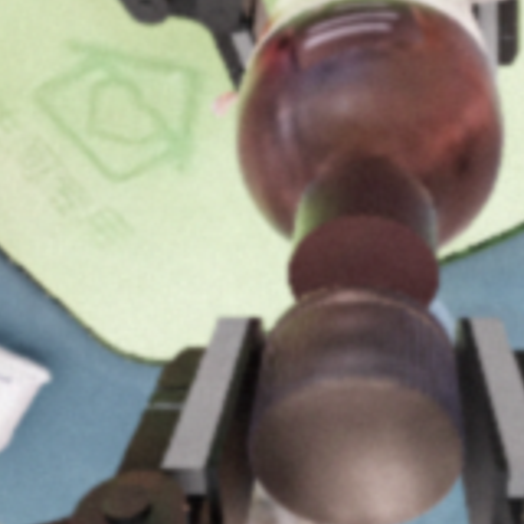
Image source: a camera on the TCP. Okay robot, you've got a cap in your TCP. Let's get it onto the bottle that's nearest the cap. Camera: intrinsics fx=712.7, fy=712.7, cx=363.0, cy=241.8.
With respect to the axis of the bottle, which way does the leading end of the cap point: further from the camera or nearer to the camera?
Further
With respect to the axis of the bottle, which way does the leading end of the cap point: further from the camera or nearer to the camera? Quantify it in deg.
Further, 7°
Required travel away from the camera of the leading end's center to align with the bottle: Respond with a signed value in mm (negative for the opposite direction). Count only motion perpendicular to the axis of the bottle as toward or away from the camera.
-7.0
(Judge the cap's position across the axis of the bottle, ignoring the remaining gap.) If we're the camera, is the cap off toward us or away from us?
away from us
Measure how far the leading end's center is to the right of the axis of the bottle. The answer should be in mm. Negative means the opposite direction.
-0.2
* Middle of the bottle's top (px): (363, 279)
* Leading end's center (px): (359, 361)
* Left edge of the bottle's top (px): (286, 276)
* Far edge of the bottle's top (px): (361, 335)
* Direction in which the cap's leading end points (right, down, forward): [0.01, -0.49, 0.87]
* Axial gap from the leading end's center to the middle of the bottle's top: 13.8 mm
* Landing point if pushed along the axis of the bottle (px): (361, 308)
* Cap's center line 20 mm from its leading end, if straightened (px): (355, 459)
